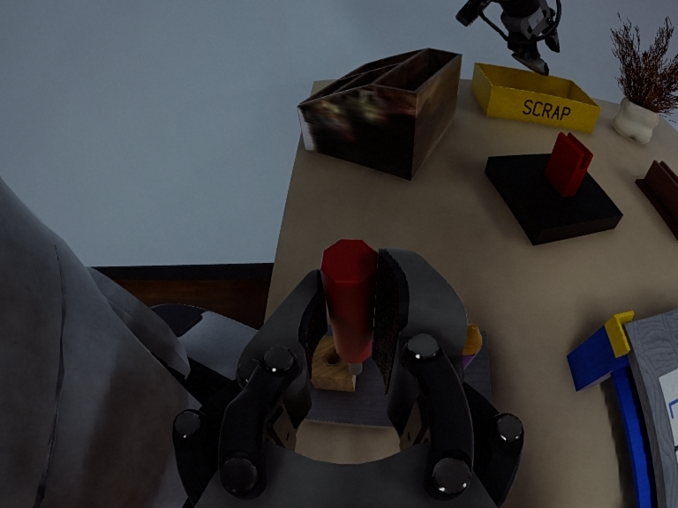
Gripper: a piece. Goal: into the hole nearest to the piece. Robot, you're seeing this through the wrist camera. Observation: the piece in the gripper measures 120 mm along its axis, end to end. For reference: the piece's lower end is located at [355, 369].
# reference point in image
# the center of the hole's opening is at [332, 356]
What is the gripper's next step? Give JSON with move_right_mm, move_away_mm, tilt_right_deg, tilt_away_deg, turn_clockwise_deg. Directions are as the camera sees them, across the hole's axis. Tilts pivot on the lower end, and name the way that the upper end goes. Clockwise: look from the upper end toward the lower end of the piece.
{"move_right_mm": -13.1, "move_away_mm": 13.8, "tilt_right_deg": -1, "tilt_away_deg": 2, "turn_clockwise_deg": 0}
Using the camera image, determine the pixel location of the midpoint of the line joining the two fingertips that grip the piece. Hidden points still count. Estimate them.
[350, 274]
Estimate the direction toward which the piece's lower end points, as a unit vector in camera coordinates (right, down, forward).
[0.06, 0.60, 0.80]
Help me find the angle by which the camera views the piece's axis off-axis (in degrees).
17
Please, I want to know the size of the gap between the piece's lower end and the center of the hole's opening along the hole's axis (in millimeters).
4.6
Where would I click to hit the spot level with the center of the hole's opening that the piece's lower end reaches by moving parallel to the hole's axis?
[355, 371]
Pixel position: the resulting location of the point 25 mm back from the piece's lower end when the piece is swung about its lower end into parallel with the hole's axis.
[354, 356]
